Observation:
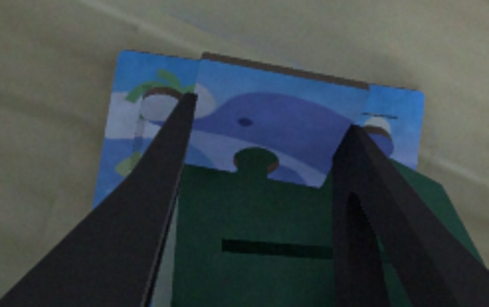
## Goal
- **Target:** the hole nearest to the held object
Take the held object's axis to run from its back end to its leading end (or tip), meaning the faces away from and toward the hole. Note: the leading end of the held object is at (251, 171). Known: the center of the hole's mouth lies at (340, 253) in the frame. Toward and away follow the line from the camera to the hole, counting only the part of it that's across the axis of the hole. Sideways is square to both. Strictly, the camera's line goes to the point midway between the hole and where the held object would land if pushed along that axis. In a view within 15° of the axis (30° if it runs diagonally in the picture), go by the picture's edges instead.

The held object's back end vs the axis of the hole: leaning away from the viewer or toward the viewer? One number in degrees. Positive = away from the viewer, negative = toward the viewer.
-4
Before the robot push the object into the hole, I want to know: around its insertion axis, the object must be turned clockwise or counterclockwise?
Counterclockwise
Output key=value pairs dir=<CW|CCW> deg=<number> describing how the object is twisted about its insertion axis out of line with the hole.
dir=CW deg=6
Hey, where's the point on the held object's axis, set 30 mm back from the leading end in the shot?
(277, 99)
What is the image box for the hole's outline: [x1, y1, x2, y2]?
[221, 238, 452, 268]
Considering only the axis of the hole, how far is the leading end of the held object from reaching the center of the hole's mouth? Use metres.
0.011 m
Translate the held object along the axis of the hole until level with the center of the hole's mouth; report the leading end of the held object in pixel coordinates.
(242, 194)
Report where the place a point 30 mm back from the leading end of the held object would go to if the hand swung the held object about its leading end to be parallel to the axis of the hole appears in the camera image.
(279, 93)
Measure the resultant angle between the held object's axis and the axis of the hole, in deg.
4°
